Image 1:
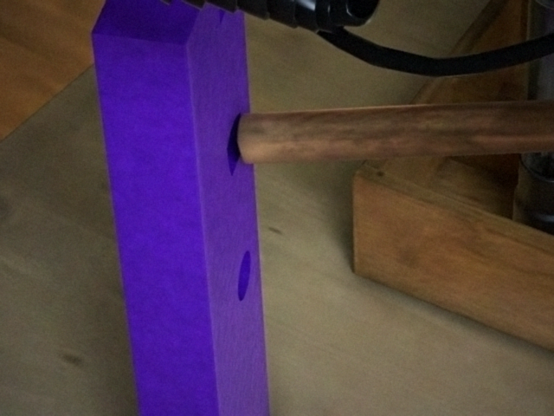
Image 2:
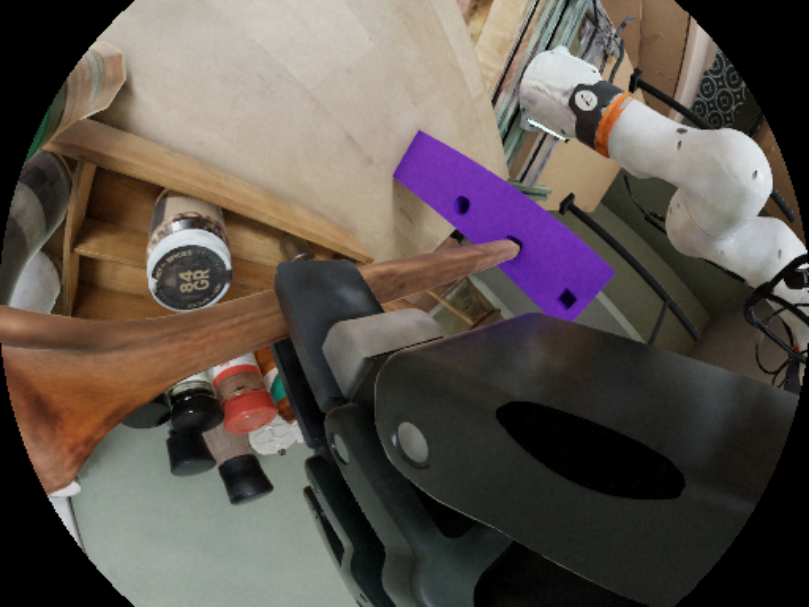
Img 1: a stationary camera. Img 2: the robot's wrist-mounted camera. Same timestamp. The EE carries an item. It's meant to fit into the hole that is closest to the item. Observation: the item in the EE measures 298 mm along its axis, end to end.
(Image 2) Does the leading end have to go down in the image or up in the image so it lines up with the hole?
Up
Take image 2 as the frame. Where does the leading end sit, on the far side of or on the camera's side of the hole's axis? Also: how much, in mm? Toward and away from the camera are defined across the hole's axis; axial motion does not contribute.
Camera's side, 0.9 mm
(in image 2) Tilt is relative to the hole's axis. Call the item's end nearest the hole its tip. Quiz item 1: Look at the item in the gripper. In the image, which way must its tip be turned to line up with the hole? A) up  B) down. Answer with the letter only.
B
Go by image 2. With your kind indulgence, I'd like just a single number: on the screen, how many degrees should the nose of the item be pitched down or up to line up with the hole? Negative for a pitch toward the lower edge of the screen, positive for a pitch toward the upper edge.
-8.2°
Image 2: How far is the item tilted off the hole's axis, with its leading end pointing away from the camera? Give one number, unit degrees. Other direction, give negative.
4.0
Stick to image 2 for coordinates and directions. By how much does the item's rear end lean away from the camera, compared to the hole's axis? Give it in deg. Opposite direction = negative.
-4.0
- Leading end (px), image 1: (241, 139)
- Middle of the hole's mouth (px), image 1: (234, 144)
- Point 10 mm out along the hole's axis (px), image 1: (266, 148)
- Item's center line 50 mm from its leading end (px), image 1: (403, 134)
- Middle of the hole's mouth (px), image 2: (511, 246)
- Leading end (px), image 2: (510, 248)
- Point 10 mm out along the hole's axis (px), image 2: (506, 245)
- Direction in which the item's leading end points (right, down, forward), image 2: [0.64, -0.24, 0.73]
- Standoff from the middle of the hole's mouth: 2.0 mm
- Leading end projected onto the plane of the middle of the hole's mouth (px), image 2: (511, 249)
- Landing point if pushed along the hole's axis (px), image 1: (235, 138)
